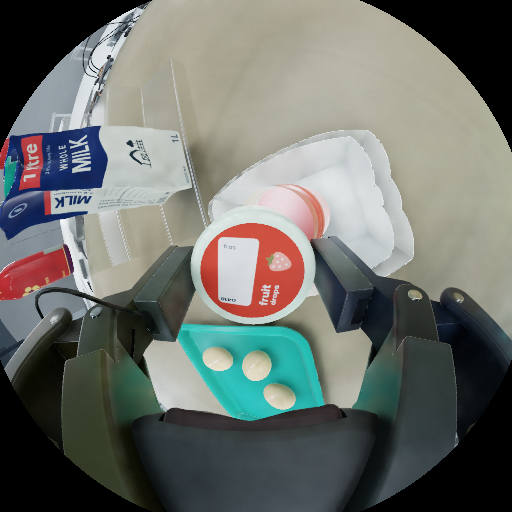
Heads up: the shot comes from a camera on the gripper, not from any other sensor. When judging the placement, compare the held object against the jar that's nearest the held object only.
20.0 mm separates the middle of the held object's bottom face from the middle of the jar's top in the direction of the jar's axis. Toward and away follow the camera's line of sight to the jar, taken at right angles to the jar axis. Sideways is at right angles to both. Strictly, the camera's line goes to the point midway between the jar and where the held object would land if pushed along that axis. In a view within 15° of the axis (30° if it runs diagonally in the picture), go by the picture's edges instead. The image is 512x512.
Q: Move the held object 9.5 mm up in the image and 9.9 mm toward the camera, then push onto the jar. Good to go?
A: Not yet. Tilt the held object's rear end 15° up in the image and 22° away from the camera, pivoting on its leading end. Then make that move, and guide it straight on.
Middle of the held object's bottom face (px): (253, 260)
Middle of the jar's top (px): (273, 228)
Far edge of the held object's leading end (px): (213, 289)
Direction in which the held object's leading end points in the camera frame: [-0.01, -0.34, 0.94]
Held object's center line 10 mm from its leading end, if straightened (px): (243, 267)
